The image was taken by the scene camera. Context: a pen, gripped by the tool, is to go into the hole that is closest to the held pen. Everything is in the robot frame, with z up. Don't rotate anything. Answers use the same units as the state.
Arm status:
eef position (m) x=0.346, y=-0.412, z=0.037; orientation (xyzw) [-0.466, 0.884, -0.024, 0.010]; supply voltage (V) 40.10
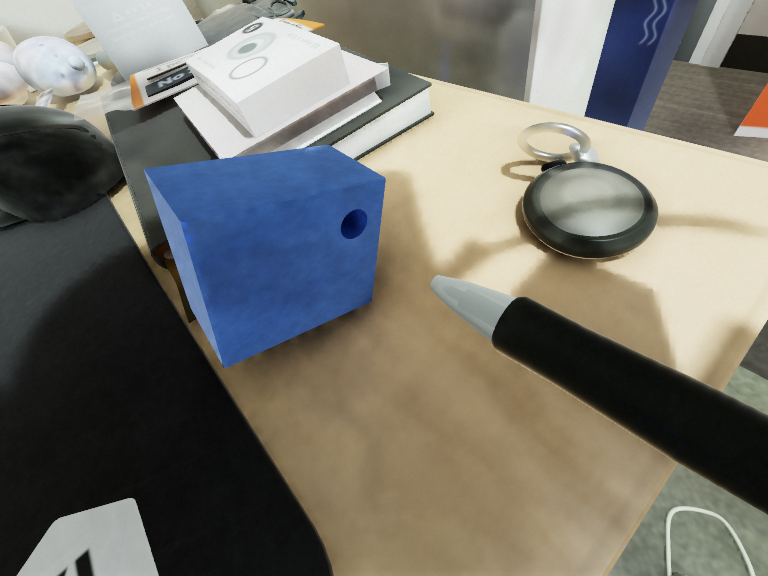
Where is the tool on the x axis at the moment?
0.346
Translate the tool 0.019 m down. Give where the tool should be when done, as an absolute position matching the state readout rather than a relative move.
x=0.346, y=-0.412, z=0.018
